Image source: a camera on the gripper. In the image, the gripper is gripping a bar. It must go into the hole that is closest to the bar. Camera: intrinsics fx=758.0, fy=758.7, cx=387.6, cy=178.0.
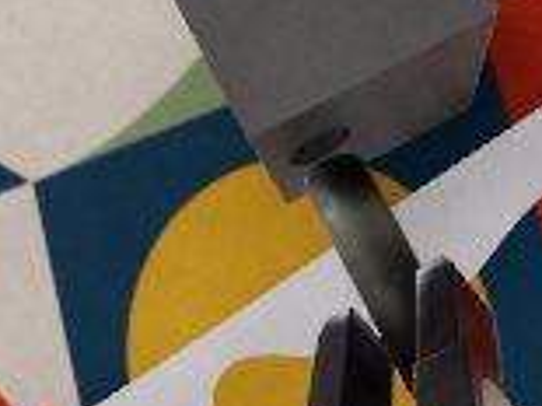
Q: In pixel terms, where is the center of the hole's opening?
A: [320, 146]
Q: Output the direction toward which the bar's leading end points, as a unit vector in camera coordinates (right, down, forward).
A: [-0.47, -0.86, 0.20]
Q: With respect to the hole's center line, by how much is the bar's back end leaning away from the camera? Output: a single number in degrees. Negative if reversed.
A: 2
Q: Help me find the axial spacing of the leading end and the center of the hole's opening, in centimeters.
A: 0.30
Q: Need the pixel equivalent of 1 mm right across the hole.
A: 4.3
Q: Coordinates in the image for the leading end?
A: [326, 159]
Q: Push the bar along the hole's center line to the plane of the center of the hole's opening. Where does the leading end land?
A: [320, 148]
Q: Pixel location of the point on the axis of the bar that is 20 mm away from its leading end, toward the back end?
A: [366, 235]
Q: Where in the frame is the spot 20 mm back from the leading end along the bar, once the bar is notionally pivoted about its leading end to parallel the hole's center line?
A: [367, 234]
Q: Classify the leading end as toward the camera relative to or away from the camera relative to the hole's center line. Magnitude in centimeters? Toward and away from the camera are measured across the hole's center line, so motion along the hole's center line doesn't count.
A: Can't tell exactly from this view: probably between 0.80 cm toward and 0.30 cm away. I'd look again from closer, or from another side.
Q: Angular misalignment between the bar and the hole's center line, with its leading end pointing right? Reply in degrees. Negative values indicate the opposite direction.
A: 1
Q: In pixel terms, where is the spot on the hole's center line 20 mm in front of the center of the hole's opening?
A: [361, 221]
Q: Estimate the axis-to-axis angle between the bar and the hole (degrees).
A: 2
